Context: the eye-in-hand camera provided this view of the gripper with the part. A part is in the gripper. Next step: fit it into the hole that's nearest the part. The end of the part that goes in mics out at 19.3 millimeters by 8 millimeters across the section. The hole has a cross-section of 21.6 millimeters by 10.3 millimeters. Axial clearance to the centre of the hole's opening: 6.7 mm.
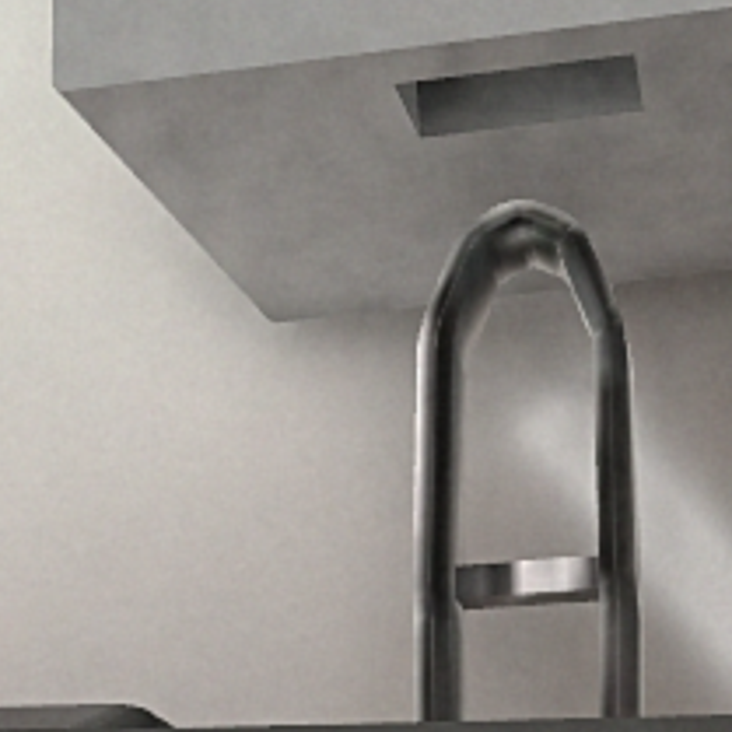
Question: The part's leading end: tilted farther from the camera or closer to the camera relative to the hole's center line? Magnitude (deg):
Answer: farther, 6°
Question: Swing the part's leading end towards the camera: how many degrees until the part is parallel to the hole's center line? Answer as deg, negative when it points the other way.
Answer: +6
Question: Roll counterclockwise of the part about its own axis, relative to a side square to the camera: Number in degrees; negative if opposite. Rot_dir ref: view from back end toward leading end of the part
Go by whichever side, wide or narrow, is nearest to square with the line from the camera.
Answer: +10
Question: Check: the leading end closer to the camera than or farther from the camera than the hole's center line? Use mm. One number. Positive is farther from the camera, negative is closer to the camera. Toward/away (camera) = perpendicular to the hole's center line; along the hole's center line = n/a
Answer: +12
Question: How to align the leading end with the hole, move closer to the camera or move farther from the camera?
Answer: closer
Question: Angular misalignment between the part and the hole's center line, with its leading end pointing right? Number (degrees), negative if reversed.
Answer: +5
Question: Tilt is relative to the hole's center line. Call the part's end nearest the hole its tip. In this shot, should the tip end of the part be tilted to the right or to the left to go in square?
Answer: It should be tilted to the left.
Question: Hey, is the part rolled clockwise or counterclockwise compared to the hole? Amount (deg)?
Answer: counterclockwise, 1°
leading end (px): [527, 220]
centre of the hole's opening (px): [522, 97]
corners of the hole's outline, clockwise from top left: [393, 83], [634, 53], [643, 110], [419, 138]
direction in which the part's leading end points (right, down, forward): [-0.02, -0.93, 0.38]
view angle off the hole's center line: 60°
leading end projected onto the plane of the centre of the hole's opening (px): [522, 159]
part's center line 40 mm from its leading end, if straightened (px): [559, 621]
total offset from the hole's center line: 12 mm
